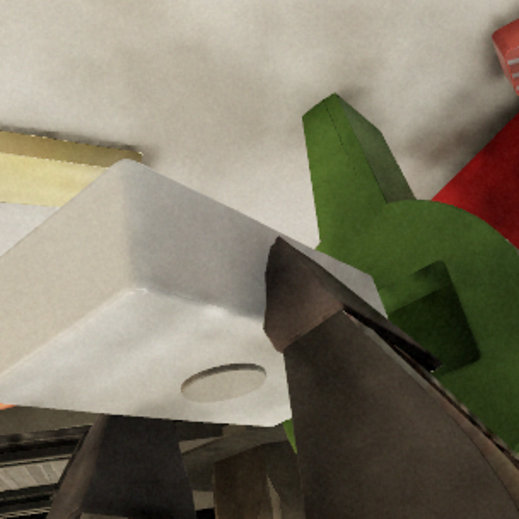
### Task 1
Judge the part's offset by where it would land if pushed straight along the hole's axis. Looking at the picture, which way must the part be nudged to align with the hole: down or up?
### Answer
Up
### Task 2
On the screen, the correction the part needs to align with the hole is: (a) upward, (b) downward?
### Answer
(a) upward
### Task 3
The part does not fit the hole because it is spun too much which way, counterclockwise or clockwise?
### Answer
counterclockwise
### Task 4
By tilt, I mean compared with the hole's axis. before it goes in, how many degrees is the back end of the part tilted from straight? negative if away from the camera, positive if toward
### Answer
+5°
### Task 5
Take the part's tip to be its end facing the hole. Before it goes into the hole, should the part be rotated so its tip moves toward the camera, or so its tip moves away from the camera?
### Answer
It should be rotated so its tip moves toward the camera.
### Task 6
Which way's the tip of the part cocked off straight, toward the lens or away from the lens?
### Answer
Away
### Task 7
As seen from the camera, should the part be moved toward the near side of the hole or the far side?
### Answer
near
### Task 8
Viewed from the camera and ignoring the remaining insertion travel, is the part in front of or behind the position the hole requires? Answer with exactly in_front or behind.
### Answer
behind
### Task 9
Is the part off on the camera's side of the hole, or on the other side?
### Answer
the other side
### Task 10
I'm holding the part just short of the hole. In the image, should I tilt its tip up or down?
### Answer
Down
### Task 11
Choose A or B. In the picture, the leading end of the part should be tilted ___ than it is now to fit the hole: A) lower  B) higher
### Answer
A
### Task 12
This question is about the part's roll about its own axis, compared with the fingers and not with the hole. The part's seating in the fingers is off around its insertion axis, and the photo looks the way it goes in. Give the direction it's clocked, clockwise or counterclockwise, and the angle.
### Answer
clockwise, 10°
